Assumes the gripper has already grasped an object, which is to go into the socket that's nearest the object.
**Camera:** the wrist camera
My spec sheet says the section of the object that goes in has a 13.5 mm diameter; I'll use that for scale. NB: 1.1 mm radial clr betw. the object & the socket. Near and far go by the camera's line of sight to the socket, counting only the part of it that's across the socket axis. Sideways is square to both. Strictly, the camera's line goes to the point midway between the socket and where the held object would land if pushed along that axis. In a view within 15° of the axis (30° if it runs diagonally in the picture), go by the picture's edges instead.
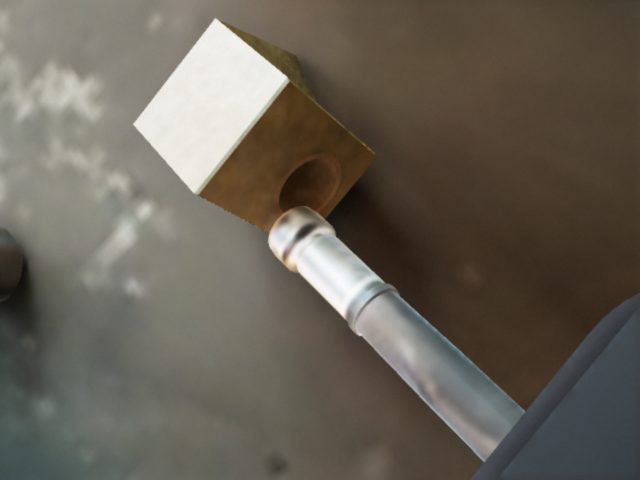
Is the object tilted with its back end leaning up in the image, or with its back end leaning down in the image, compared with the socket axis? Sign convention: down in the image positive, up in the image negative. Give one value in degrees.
-1

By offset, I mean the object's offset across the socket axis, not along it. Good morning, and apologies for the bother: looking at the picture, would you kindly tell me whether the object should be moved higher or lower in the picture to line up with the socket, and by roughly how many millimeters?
Higher, by 9.2 mm

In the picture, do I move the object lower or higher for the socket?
Move it higher in the picture.

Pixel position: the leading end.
[289, 227]

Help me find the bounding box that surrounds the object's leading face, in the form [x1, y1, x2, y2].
[265, 203, 312, 250]

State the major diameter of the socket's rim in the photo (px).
70 px

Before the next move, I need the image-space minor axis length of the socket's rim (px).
44 px

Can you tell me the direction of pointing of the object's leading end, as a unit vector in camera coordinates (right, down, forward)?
[-0.59, -0.56, 0.58]

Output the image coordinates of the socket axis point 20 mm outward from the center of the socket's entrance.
[362, 240]

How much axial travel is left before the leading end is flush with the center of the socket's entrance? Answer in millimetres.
1.3 mm

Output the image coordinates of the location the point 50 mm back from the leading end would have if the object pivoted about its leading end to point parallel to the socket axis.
[436, 378]

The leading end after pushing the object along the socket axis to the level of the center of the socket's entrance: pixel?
[286, 224]
